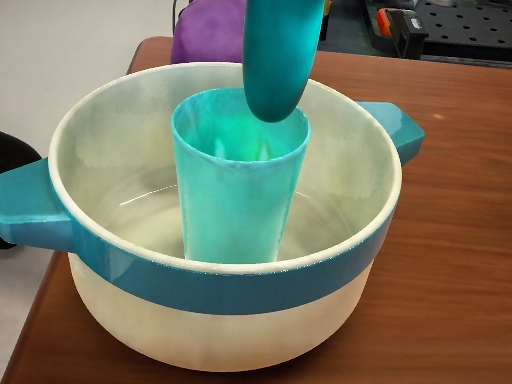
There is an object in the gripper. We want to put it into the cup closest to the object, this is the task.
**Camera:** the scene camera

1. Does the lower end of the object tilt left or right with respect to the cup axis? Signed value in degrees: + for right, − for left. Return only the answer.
-1
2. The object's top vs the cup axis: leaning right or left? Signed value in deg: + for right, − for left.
1
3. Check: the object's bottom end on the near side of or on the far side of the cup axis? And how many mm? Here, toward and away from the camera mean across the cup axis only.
2.5 mm to the far side
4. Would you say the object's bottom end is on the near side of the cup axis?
No
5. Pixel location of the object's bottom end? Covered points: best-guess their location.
(269, 117)
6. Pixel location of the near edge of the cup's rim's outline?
(236, 160)
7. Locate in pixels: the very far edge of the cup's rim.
(246, 89)
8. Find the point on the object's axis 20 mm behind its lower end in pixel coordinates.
(275, 66)
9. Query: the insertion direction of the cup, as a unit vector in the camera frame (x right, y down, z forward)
[-0.09, 0.78, 0.62]
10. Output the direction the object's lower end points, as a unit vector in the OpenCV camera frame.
[-0.10, 0.77, 0.63]
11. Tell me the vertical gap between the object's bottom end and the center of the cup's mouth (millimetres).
1.3
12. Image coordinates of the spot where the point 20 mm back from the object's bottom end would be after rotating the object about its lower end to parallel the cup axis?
(275, 66)
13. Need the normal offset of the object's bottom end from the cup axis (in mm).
9.8
